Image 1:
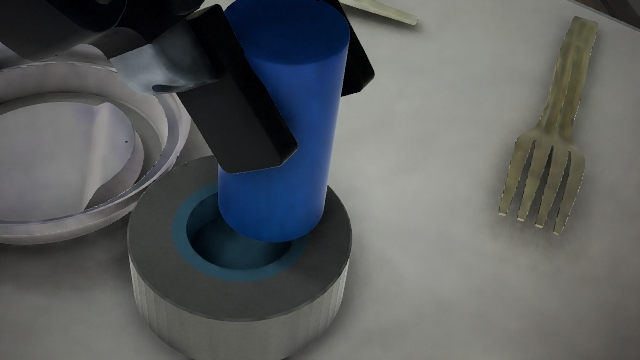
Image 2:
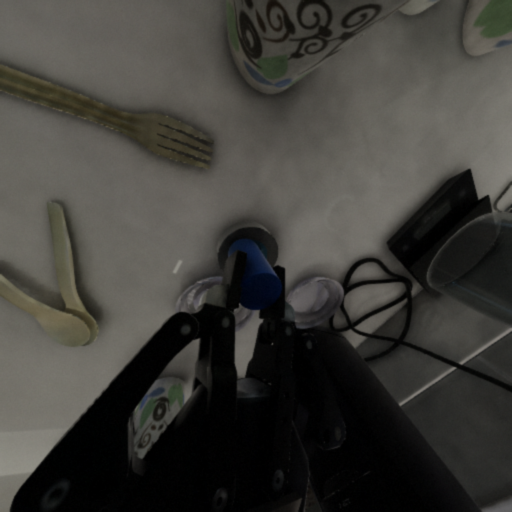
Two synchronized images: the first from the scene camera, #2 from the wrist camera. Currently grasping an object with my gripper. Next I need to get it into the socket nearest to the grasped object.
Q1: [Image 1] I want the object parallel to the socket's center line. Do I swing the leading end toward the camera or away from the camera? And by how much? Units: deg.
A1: Toward, 1°
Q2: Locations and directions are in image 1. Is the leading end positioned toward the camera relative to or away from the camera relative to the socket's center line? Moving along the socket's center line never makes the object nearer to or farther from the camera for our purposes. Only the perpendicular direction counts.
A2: Away
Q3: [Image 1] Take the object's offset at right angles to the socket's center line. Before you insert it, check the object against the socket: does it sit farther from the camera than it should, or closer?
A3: Farther
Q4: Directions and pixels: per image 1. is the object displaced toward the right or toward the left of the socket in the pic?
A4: toward the right
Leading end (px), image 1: (271, 202)
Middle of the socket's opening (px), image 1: (241, 227)
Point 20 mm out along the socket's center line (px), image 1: (242, 176)
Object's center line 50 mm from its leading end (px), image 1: (284, 58)
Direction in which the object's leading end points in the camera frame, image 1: [-0.11, 0.70, 0.71]
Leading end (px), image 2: (243, 253)
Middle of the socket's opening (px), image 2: (249, 257)
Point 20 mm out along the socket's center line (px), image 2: (253, 267)
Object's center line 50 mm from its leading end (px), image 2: (256, 283)
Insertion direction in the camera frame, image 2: [-0.24, -0.45, 0.86]
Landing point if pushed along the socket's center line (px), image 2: (242, 251)
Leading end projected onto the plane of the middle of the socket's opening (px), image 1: (270, 213)
